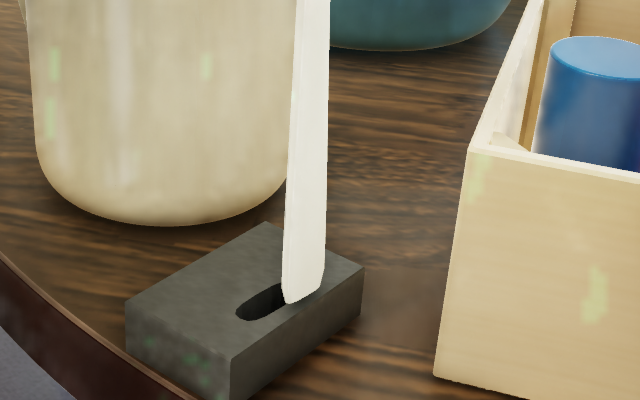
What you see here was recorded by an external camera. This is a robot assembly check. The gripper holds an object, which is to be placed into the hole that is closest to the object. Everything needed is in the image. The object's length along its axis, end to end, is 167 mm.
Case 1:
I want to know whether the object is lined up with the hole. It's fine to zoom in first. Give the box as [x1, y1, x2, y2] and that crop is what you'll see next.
[190, 110, 470, 390]
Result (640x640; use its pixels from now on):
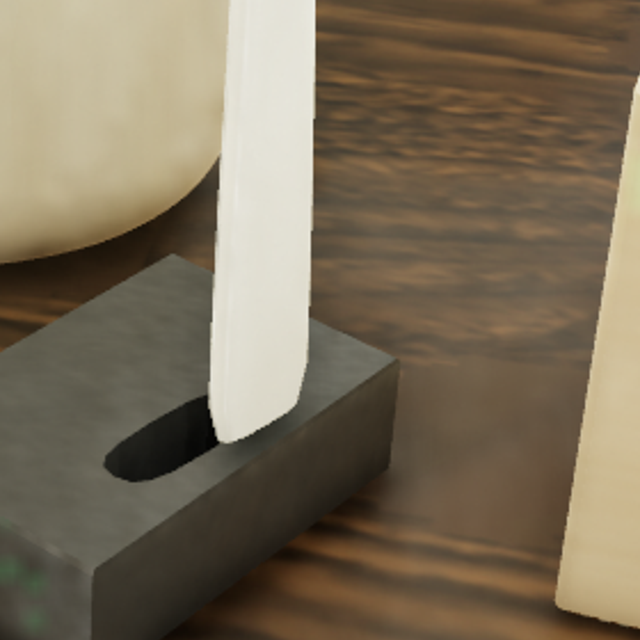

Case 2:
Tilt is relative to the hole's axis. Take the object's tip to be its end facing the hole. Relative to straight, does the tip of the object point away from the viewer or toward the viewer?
toward

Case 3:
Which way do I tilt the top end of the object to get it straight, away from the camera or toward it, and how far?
Toward the camera, 5.3 degrees

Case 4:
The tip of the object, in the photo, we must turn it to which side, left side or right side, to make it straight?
left

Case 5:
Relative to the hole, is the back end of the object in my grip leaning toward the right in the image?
No

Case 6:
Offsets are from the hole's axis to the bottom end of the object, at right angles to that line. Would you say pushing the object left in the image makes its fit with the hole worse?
No

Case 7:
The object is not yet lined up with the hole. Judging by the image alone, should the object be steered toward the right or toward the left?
Toward the left

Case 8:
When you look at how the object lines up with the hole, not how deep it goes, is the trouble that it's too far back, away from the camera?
Yes

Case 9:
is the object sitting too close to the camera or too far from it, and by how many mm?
too far from the camera, 1 mm

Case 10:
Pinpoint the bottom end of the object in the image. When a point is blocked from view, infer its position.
(257, 420)

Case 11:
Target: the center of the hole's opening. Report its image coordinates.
(181, 435)

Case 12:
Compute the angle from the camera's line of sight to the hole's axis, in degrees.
54.8

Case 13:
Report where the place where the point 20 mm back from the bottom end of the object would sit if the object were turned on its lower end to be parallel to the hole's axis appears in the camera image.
(269, 253)

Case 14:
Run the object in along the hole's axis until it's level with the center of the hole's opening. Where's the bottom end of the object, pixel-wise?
(256, 434)

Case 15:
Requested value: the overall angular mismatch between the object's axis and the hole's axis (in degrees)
5.6
